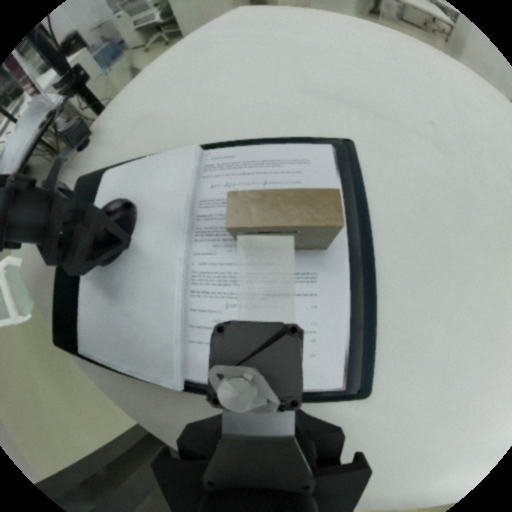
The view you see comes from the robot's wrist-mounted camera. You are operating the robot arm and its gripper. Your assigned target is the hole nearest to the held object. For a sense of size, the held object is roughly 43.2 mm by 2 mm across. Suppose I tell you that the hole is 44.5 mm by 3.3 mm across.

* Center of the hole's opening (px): (269, 232)
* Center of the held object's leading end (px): (265, 235)
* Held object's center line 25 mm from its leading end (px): (266, 269)
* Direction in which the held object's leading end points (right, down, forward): [-0.01, -1.00, 0.07]
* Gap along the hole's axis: 4.2 mm
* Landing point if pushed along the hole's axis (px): (265, 230)
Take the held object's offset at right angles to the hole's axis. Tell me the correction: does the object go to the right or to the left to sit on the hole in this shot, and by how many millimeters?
To the right, 2.5 millimeters
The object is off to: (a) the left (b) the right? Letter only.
a
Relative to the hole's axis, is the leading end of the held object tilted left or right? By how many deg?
1 degree left
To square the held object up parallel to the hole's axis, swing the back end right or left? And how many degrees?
1 degree left
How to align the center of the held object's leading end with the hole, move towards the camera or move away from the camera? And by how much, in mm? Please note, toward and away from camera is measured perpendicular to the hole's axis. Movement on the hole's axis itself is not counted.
Can't tell exactly from this view: somewhere between 3.0 mm away and 13.0 mm away. A closer look or another angle would help.
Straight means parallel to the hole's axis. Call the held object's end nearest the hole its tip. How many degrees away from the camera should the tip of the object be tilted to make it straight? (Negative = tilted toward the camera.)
8°
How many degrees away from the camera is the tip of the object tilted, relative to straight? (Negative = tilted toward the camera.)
-8°
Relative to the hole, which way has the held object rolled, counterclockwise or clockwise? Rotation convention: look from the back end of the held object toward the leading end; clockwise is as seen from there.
Clockwise
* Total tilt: 8 degrees
